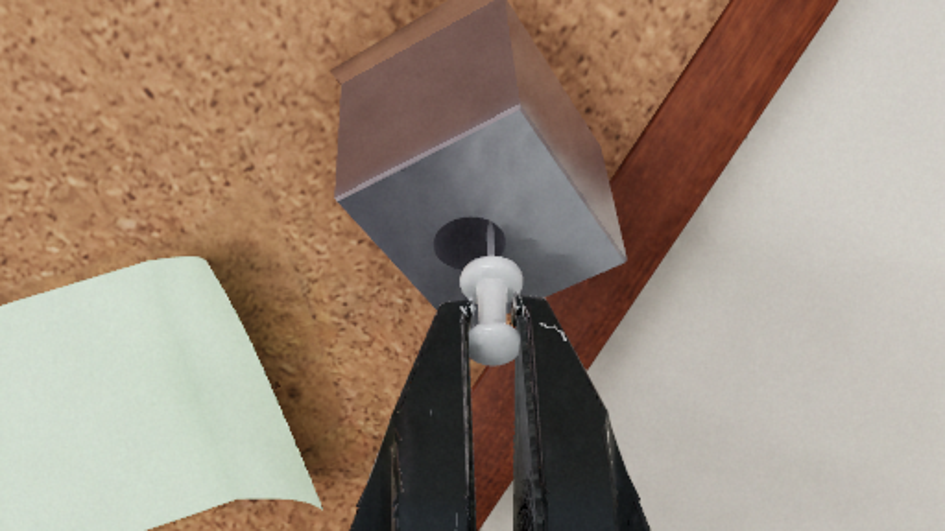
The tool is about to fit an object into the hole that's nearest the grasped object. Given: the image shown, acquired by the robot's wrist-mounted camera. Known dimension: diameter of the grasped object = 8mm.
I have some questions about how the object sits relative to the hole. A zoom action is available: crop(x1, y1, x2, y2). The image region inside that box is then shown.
crop(370, 80, 680, 390)
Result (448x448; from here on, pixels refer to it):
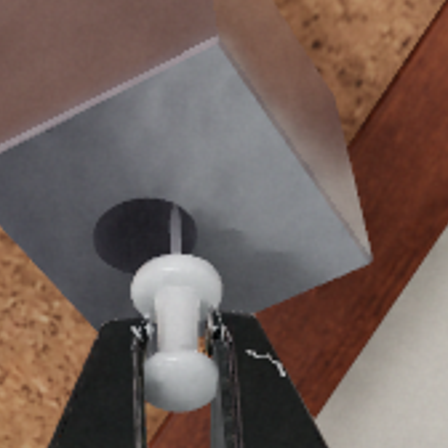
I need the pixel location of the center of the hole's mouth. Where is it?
(145, 236)
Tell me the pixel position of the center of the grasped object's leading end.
(174, 202)
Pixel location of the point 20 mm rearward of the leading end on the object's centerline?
(178, 356)
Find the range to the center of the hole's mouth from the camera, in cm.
14.5 cm
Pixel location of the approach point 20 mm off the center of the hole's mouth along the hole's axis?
(157, 394)
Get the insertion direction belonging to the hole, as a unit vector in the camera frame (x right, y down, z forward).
[-0.05, -0.70, 0.72]
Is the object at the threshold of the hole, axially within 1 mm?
yes
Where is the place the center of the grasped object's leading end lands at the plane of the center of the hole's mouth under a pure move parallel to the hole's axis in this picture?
(174, 202)
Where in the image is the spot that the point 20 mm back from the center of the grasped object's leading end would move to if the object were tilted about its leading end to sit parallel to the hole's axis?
(190, 359)
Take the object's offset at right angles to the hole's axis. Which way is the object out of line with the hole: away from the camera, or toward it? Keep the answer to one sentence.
It is out of line toward the camera.
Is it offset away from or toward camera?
Toward
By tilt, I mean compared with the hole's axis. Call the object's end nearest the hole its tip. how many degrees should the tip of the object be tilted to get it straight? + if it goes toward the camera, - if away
+1.6°
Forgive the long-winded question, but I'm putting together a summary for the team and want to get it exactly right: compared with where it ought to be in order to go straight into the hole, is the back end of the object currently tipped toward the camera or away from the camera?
Toward
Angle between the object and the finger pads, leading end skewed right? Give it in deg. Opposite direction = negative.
1.3
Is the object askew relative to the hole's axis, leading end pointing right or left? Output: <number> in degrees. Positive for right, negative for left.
2.9
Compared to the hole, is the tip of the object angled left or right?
Right.
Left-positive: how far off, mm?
-3.1 mm
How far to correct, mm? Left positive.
3.1 mm
